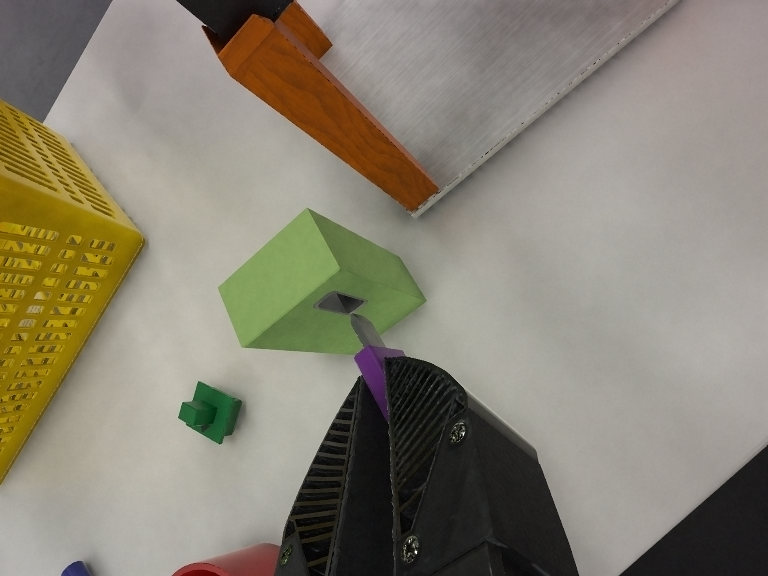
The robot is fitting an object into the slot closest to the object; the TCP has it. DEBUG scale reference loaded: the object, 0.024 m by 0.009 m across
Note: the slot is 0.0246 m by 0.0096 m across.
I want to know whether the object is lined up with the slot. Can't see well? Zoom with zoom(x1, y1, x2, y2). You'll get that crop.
zoom(260, 280, 390, 410)
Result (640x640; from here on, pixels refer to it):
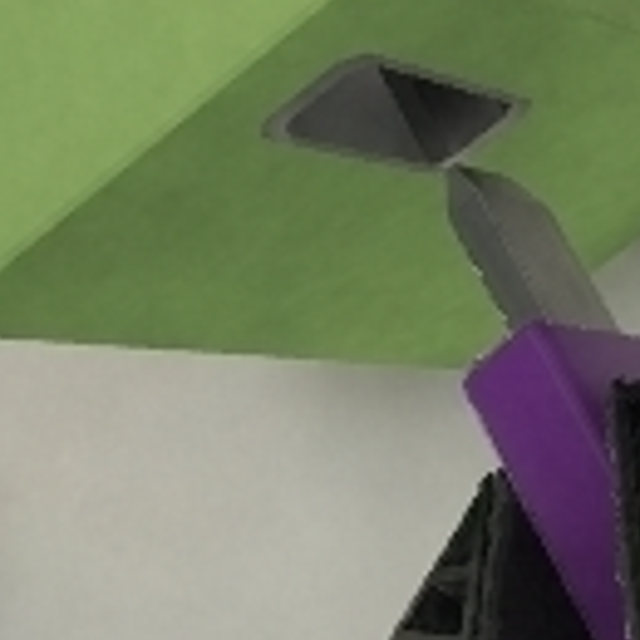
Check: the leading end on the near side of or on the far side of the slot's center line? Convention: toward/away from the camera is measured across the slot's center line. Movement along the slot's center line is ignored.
near side
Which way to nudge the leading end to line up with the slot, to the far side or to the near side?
far side
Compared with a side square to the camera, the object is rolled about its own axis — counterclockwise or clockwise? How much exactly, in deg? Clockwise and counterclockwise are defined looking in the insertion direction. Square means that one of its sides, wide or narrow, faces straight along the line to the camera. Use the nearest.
26° counterclockwise
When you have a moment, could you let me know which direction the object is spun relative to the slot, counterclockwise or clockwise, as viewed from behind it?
Counterclockwise
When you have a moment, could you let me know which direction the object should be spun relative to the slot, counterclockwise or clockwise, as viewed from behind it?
Clockwise
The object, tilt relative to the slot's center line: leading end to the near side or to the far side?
far side
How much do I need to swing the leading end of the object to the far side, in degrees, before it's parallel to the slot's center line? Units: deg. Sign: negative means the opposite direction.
-6
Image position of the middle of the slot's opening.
[403, 118]
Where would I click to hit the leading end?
[476, 173]
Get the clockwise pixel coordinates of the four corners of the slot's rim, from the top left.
[274, 132], [363, 60], [520, 105], [438, 168]
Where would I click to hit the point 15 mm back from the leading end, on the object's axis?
[562, 324]
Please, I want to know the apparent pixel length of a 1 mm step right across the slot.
12.1
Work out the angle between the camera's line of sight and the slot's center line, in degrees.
66
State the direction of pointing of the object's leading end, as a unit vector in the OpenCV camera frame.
[-0.47, -0.74, 0.48]
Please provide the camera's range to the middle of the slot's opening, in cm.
18.2 cm
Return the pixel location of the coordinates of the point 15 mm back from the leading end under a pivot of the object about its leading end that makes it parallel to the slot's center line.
[562, 332]
